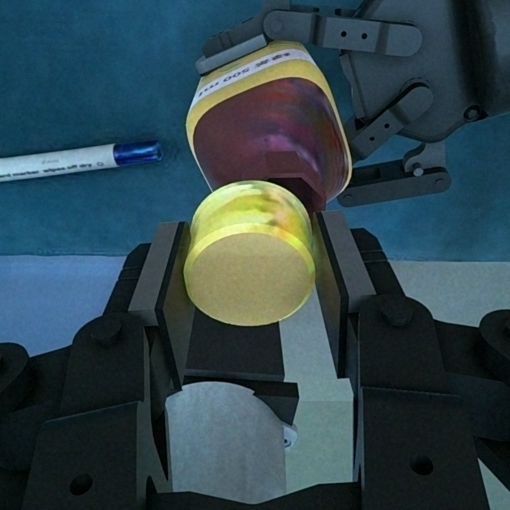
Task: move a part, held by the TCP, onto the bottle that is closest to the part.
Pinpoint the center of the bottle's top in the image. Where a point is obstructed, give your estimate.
(284, 212)
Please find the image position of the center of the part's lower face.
(251, 234)
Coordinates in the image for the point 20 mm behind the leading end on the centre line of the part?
(251, 276)
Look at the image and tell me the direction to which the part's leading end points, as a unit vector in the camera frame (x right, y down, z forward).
[-0.01, -0.55, 0.84]
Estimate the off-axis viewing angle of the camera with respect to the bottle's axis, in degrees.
27°
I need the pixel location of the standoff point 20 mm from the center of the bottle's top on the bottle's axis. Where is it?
(290, 245)
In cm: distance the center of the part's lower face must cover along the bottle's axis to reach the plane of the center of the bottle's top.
1.65 cm
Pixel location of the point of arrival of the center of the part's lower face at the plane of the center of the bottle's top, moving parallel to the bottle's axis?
(249, 207)
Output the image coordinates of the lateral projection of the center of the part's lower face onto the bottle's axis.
(289, 239)
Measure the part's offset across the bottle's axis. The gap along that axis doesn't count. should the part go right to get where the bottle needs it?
yes
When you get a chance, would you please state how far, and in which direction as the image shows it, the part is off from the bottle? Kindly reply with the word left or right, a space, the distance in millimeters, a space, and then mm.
left 10.5 mm
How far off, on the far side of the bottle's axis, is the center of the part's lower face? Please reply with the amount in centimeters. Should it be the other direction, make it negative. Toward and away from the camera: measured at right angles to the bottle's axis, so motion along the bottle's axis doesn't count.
-0.31
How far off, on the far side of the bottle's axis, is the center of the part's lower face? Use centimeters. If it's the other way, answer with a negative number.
-0.31
